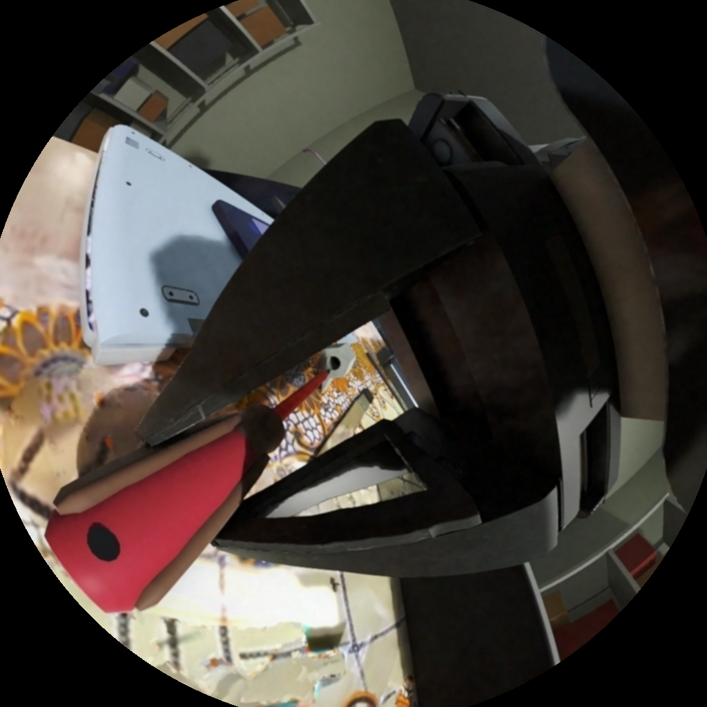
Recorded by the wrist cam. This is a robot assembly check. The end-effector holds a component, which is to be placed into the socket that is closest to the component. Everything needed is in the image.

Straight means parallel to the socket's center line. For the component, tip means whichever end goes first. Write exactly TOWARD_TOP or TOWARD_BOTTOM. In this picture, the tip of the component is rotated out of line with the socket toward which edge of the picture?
TOWARD_BOTTOM
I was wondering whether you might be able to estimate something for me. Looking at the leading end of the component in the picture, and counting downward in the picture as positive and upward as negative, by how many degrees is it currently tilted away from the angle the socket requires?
+2.8°
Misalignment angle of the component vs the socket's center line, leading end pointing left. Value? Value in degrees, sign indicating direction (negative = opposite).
0.8
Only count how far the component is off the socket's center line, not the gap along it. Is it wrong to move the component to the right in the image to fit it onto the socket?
No
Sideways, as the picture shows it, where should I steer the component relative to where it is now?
Further right
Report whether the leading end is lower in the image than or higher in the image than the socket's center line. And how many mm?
5.6 mm lower
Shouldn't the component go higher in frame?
Yes
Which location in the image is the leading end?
(329, 370)
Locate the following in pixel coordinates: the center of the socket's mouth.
(333, 363)
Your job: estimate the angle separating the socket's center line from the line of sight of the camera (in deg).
19.6
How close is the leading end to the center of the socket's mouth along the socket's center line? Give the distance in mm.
1.5 mm
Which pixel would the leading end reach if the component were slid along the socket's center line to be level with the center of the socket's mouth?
(330, 369)
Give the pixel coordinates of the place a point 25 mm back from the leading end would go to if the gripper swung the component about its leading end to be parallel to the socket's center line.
(320, 378)
